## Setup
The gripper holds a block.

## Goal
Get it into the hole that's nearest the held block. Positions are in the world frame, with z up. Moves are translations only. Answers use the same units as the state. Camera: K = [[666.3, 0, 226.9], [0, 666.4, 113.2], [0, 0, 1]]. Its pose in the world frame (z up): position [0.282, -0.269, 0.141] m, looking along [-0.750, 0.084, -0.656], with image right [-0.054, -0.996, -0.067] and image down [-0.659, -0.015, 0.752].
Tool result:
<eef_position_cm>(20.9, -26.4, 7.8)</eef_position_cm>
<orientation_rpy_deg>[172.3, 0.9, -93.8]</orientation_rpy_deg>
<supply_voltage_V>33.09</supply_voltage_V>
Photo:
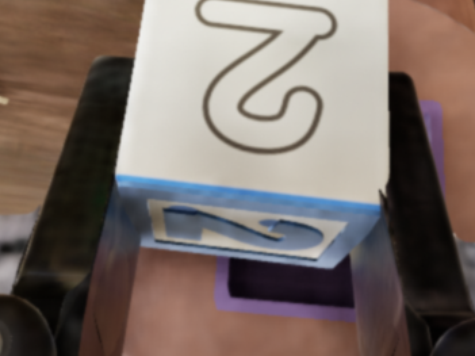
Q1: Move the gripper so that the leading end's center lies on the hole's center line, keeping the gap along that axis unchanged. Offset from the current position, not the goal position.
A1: (-0.3, -1.5, 0.4)
